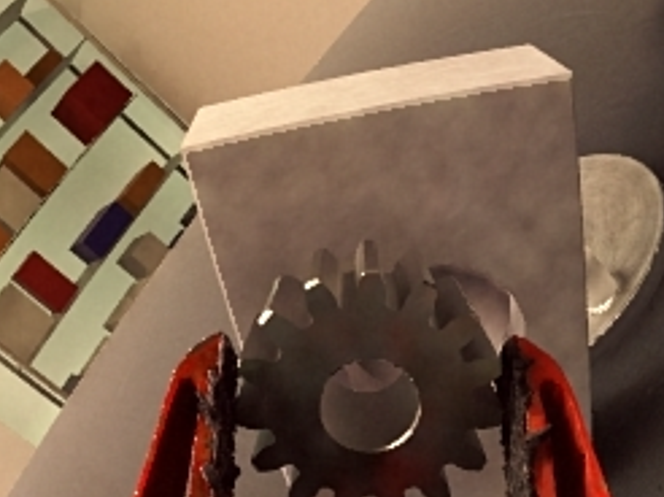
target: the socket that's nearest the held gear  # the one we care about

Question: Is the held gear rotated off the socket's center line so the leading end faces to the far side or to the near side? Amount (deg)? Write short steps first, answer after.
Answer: Leading end at [366, 353]
20 mm back along its center line: [369, 394]
If it were straight, that would be at [377, 420]
The difference has a component of 25.0 px to the near side
At about 4.99 px/mm, that's 25.0 / 4.99 = 5.0 mm
Its tail end leans asin(5.0 / 20) = 14° that way, so its leading end points to the far side
Final answer: far side, 14 deg

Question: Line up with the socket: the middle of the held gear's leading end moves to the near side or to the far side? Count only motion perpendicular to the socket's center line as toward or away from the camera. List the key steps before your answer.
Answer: Leading end at [366, 353], socket at [435, 348]
Gap along the axis ≈ 38.2 mm
Pushed straight in, it lands at [352, 261]
Its miss has a component of 103.8 px to the near side
Scale that way ≈ 3.68 px/mm
Offset = 103.8 / 3.68 = 28.2 mm
Final answer: far side

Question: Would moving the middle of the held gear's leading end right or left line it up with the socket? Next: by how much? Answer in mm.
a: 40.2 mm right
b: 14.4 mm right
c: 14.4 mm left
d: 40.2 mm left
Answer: b

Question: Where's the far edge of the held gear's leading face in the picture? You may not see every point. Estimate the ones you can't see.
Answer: [392, 454]

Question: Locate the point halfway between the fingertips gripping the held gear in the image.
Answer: [370, 359]

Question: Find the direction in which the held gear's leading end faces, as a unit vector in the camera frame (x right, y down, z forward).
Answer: [-0.11, -0.26, 0.96]
